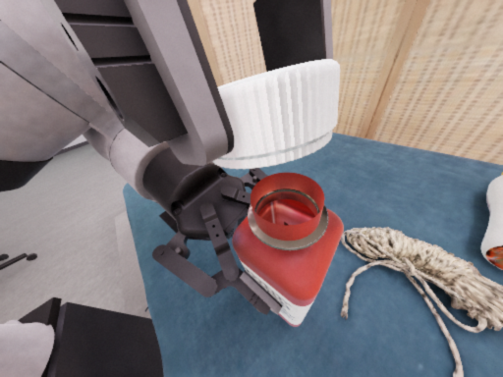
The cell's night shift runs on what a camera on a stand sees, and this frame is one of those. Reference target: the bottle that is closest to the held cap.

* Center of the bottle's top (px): [285, 210]
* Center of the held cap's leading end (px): [267, 143]
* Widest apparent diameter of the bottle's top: 82 px
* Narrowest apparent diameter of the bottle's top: 64 px
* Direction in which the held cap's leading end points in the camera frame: [0.23, 0.83, 0.51]
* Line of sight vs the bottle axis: 38°
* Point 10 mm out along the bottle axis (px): [285, 198]
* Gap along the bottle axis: 43 mm
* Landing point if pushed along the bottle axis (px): [274, 217]
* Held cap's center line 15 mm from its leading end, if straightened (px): [261, 92]

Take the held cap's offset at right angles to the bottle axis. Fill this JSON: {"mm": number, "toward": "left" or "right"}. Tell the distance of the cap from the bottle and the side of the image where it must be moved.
{"mm": 6, "toward": "right"}

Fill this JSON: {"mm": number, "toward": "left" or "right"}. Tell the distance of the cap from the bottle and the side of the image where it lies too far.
{"mm": 6, "toward": "left"}

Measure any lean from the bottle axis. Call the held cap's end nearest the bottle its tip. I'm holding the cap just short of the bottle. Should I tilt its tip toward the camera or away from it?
Away from the camera.

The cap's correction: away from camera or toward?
Away from the camera.

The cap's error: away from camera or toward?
Toward the camera.

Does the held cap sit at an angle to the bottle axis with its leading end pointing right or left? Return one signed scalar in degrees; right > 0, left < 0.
4
